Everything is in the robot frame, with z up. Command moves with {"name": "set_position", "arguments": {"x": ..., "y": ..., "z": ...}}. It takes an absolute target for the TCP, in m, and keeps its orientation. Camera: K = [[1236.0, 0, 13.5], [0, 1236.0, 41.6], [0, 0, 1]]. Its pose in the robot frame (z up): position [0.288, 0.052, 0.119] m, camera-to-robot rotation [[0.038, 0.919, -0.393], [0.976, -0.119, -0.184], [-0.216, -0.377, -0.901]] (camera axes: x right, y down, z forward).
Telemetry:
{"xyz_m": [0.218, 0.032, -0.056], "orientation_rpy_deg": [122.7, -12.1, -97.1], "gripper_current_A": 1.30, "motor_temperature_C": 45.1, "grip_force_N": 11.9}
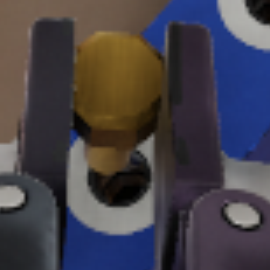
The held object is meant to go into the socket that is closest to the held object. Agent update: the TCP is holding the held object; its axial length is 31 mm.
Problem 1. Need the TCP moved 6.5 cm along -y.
{"name": "set_position", "arguments": {"x": 0.218, "y": -0.033, "z": -0.056}}
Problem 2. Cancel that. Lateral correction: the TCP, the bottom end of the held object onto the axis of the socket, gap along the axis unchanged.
{"name": "set_position", "arguments": {"x": 0.218, "y": 0.032, "z": -0.056}}
